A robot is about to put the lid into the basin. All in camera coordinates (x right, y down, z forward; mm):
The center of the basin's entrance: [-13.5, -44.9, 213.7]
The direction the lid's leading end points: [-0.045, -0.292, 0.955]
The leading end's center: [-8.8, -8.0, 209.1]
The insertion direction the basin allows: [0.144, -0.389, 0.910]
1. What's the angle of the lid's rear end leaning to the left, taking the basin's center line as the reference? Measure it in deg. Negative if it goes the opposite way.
-11
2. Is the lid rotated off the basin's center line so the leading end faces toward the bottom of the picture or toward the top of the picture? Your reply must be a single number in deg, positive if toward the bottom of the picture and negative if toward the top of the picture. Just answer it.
6
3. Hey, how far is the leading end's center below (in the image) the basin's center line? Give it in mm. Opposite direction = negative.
32
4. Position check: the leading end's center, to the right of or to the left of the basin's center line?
Right
